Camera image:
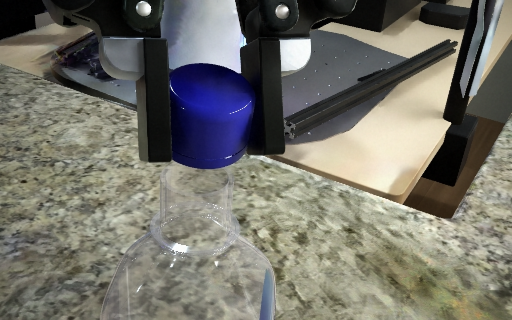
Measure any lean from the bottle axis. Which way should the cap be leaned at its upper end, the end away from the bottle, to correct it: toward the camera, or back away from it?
Back away from it
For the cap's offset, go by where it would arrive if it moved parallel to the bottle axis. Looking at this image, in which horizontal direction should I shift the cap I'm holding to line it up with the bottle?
To the left.
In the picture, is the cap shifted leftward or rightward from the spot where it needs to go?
It's shifted rightward.
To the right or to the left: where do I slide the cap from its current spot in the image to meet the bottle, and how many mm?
To the left, 1 mm
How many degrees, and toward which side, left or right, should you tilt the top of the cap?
4 degrees, left
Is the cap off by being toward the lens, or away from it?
Away from the lens, 5 mm.
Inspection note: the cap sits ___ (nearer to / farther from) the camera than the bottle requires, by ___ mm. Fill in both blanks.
Farther from, 5 mm
